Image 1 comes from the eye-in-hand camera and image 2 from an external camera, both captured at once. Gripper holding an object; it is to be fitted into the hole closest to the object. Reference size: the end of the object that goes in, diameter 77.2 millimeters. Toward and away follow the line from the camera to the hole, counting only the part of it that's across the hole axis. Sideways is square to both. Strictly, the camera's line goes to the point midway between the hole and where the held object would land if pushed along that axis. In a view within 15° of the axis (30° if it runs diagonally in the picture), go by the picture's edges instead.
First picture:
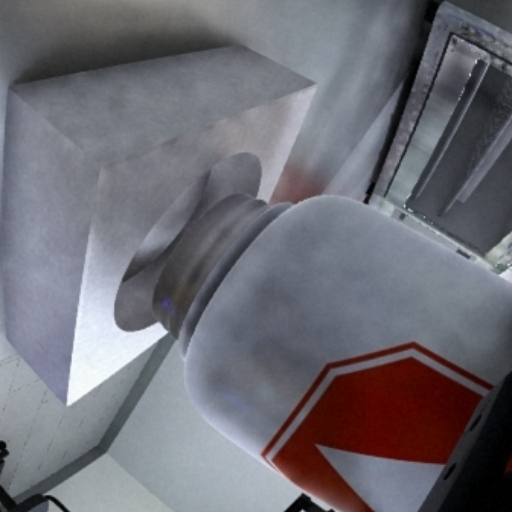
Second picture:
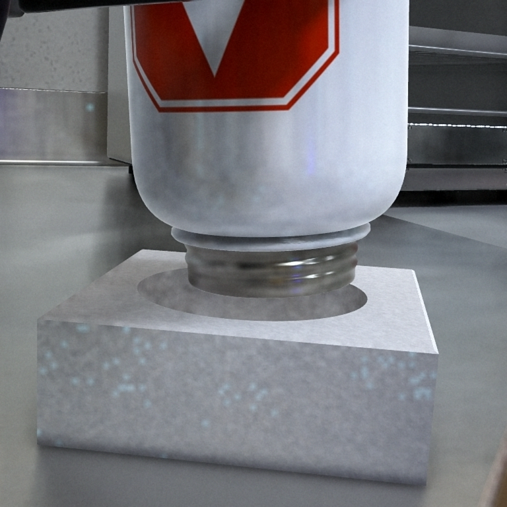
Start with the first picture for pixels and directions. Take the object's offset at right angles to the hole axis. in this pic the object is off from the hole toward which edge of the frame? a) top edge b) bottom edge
b
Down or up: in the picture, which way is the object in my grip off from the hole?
down
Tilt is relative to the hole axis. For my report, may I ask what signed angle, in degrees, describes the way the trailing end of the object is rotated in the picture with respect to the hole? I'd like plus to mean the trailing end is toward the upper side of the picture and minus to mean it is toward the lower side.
+2°
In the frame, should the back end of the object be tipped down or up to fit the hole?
down
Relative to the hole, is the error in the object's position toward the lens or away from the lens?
Away from the lens
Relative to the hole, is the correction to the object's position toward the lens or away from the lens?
Toward the lens
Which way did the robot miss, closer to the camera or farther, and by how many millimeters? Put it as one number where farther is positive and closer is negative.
+7.2 mm
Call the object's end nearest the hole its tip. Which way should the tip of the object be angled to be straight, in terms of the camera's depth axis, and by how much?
Toward the camera, 4°
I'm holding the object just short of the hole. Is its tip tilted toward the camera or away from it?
Away from the camera.
